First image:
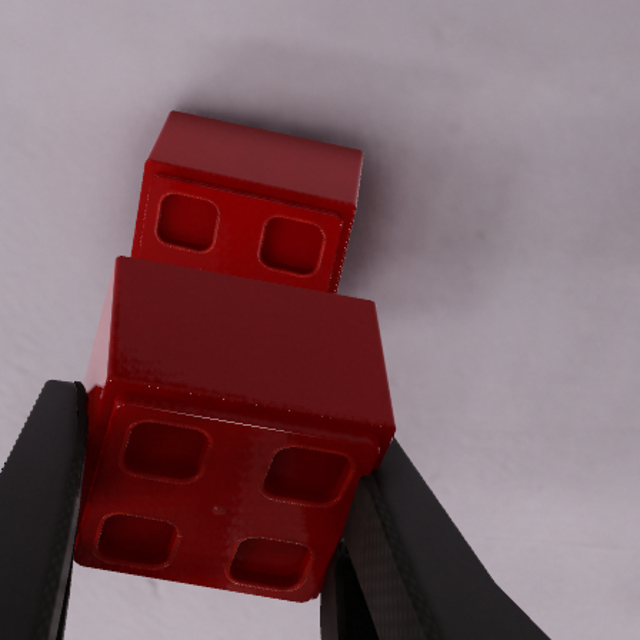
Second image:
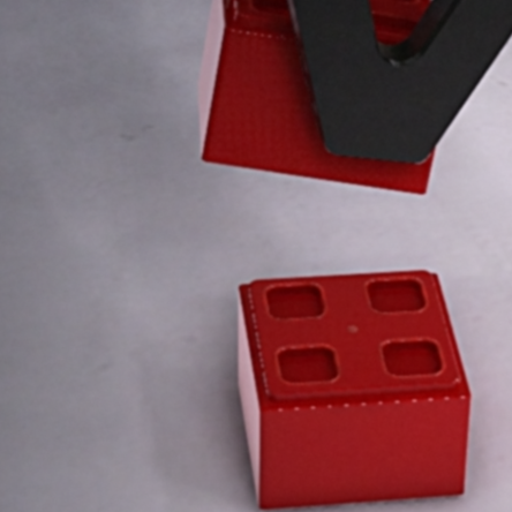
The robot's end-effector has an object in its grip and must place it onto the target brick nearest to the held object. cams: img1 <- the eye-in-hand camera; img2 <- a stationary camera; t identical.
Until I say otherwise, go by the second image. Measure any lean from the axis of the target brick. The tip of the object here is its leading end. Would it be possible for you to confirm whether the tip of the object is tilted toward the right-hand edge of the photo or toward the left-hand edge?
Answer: It is tilted toward the left-hand edge.
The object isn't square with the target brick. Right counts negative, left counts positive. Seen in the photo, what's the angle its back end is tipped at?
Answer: -9.0°
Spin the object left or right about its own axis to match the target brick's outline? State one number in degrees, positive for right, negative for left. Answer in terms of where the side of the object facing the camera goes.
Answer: 5.1
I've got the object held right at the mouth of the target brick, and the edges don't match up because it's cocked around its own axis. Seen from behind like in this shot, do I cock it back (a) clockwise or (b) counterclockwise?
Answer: b
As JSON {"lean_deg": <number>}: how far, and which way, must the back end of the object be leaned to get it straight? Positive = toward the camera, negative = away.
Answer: {"lean_deg": 13.0}
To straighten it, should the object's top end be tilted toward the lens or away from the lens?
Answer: Toward the lens, 13.0 degrees.
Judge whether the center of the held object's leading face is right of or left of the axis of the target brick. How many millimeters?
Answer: left, 7.1 mm
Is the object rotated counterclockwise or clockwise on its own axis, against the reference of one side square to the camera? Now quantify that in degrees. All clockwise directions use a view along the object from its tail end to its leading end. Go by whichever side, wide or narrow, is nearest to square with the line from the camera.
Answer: counterclockwise, 6.9°
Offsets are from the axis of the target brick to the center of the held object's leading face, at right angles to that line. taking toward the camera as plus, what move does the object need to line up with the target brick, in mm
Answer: +1.0 mm
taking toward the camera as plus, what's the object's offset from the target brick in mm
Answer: -1.0 mm
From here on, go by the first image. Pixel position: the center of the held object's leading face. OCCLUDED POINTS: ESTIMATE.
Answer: (216, 368)
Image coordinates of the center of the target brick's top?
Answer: (230, 279)
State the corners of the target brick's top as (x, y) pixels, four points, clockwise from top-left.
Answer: (149, 173), (345, 217), (308, 382), (124, 337)
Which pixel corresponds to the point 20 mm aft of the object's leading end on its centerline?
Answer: (219, 502)
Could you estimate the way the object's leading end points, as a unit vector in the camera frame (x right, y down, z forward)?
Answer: [0.06, -0.56, 0.82]
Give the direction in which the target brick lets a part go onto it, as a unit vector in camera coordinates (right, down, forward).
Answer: [0.24, -0.37, 0.90]
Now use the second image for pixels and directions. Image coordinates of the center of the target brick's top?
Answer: (352, 328)
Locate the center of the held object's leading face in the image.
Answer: (308, 138)
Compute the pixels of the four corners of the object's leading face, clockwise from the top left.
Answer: (197, 84), (406, 117), (426, 196), (201, 162)
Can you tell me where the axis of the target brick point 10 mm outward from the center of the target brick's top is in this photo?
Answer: (354, 274)
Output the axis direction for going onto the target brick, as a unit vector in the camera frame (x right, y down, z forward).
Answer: [-0.06, 0.80, 0.60]
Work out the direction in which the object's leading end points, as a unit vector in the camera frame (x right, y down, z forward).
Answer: [-0.21, 0.90, 0.39]
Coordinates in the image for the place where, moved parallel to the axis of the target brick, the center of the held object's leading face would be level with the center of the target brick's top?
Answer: (305, 323)
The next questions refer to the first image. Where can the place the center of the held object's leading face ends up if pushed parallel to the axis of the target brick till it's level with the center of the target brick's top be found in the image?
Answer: (251, 242)
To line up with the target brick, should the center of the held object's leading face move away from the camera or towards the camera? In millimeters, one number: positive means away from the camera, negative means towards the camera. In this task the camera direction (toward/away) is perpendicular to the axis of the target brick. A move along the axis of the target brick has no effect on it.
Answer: 7.0
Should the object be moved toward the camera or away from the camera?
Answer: away from the camera
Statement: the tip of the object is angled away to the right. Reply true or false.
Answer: false
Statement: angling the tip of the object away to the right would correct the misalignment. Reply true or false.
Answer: true
